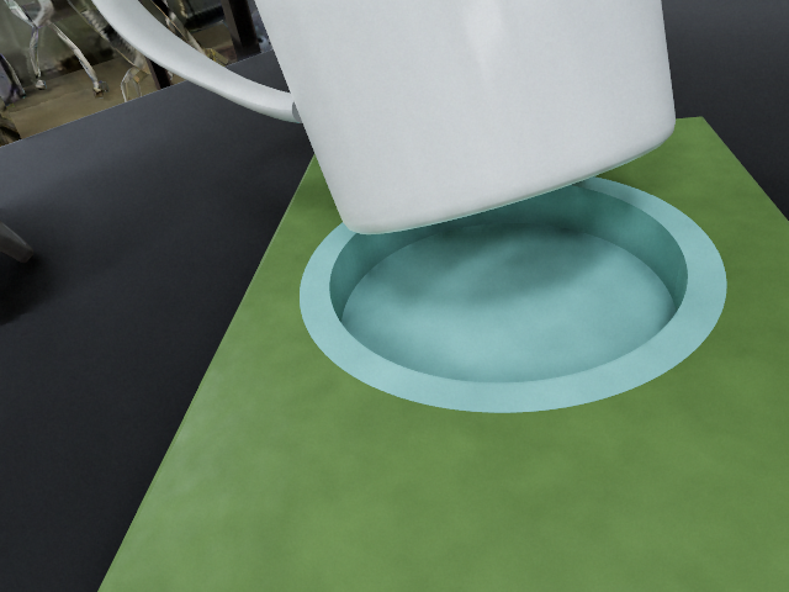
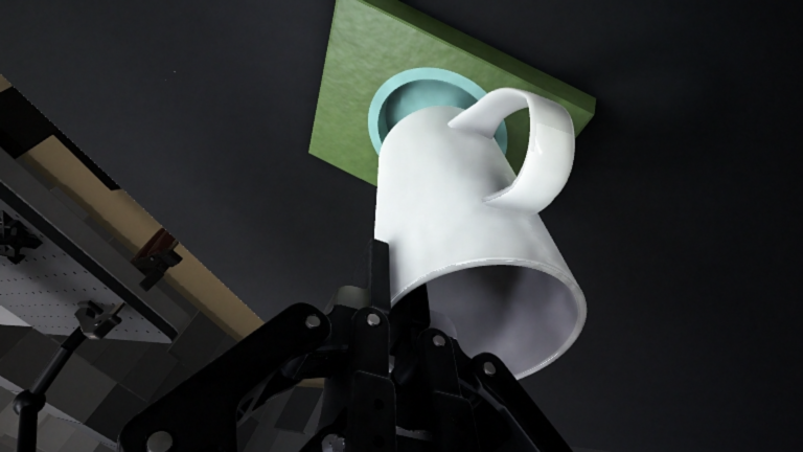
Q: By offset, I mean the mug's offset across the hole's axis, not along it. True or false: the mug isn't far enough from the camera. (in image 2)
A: False
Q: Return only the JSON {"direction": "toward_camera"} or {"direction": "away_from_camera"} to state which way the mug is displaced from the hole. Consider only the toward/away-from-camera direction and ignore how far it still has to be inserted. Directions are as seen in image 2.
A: {"direction": "away_from_camera"}
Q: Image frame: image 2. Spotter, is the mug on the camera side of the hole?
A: No
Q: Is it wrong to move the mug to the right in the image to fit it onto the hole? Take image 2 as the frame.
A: Yes
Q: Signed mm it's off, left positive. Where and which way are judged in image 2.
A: -6.7 mm
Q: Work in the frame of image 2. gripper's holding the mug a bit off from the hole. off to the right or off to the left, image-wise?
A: to the right
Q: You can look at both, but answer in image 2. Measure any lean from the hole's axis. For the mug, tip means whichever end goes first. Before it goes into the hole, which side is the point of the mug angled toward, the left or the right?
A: It's angled toward the left.
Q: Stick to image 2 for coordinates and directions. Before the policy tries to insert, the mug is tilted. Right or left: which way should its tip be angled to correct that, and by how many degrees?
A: Right, 20 degrees
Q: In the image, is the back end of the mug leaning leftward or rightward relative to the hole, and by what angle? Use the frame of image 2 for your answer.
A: Rightward, 20°
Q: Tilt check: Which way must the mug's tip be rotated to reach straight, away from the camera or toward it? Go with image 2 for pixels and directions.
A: The tip must be rotated 14° toward the camera.
